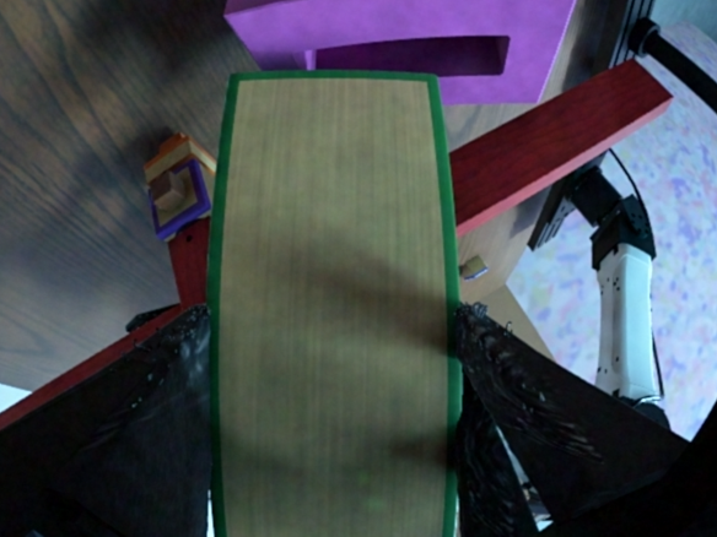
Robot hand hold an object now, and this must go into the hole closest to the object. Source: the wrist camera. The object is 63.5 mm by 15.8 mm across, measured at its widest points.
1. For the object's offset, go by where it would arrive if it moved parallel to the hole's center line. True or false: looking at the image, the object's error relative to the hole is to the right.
False
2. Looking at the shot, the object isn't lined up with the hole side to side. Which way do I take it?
Right
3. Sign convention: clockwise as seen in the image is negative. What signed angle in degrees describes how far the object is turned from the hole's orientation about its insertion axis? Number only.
-14
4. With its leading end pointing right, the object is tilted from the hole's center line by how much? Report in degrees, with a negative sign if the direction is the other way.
-1
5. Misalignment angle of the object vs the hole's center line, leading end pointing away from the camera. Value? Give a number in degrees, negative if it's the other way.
+1
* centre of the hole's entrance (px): (403, 60)
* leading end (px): (333, 83)
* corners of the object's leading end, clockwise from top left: (228, 71), (438, 72), (427, 100), (238, 99)
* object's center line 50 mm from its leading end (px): (332, 238)
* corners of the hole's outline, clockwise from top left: (291, 53), (511, 35), (502, 75), (310, 89)
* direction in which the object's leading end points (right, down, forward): [-0.01, -0.97, 0.22]
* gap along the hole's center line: 10.3 mm
